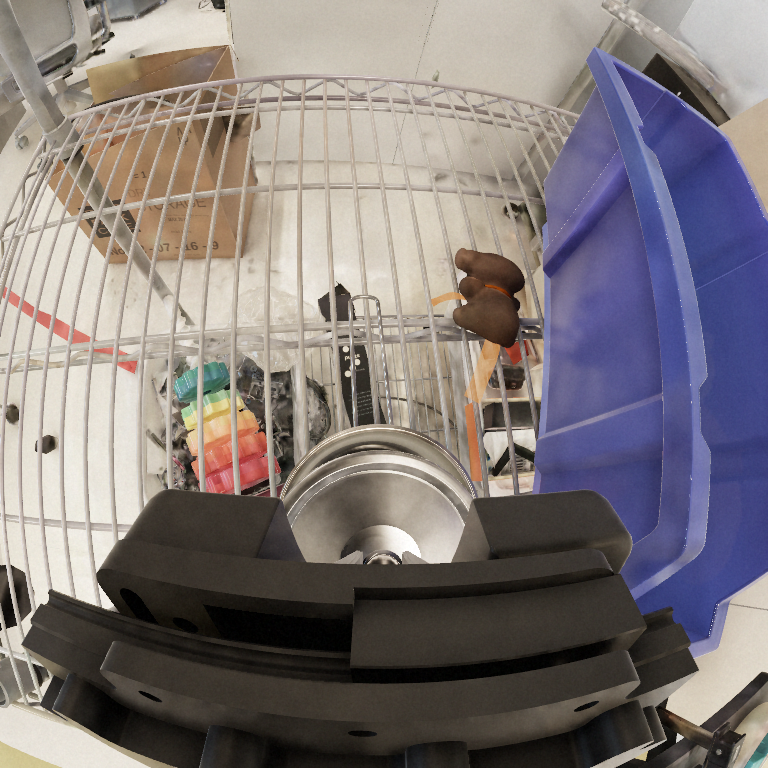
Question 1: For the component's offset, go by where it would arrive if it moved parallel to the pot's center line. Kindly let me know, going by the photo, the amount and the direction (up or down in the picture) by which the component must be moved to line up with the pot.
Up, 13.3 mm
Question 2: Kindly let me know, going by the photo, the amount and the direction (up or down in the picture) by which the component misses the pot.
Down, 13.3 mm
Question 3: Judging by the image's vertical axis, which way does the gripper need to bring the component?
Up
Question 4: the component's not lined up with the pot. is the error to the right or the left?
to the left
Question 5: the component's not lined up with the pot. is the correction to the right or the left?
to the right
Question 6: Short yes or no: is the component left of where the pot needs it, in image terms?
Yes
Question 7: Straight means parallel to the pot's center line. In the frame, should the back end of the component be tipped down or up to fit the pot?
up
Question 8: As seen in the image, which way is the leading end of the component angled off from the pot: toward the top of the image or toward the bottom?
top
